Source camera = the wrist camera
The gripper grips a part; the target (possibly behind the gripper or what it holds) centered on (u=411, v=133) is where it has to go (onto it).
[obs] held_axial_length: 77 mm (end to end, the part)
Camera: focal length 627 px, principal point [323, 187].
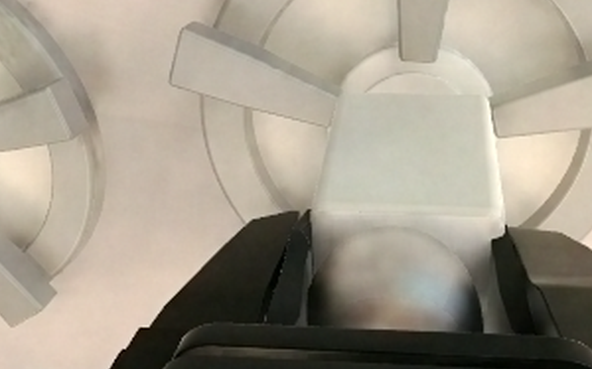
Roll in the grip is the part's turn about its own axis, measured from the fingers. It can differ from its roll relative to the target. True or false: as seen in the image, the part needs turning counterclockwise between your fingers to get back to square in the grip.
True

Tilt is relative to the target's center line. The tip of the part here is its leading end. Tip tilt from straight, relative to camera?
1.7° away from the camera.

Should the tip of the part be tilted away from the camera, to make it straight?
No

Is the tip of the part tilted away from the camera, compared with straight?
Yes

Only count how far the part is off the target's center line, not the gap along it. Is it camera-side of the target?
Yes.

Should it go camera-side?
No.
